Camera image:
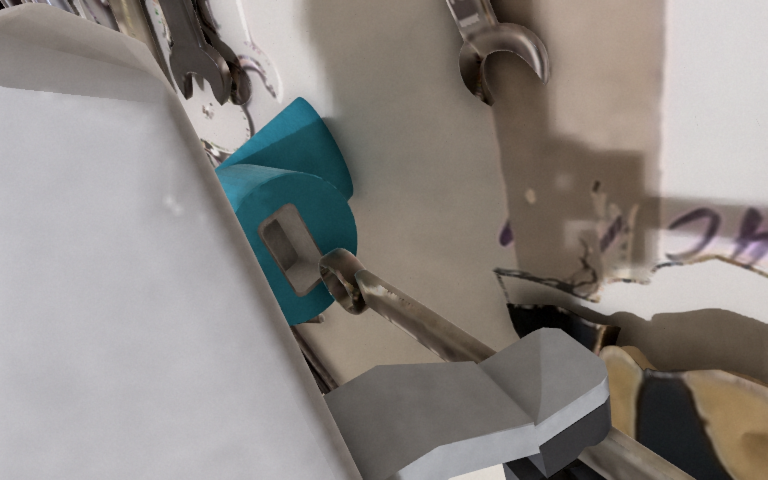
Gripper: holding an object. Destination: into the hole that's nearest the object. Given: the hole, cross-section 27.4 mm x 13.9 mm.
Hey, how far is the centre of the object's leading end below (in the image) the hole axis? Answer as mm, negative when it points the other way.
2.2
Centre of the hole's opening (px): (295, 251)
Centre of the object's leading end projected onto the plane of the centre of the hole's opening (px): (325, 269)
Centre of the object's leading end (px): (329, 270)
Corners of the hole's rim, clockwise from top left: (257, 230), (291, 204), (329, 269), (299, 296)
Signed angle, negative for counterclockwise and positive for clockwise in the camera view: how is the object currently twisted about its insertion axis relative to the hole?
4°
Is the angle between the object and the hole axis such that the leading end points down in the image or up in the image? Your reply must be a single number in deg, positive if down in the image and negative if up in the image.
-7
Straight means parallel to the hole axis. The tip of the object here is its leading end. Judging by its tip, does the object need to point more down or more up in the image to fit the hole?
down
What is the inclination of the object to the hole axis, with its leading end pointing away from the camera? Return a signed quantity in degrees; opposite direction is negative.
0
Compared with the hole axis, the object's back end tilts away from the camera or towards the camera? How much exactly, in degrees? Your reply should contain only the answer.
0°
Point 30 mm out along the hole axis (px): (349, 270)
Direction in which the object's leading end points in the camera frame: [-0.58, -0.28, 0.77]
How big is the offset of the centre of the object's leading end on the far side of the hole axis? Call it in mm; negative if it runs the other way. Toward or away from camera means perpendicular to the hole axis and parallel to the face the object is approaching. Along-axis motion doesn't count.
13.8
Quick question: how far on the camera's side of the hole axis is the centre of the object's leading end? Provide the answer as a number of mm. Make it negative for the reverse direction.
-13.8
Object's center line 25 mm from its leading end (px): (371, 297)
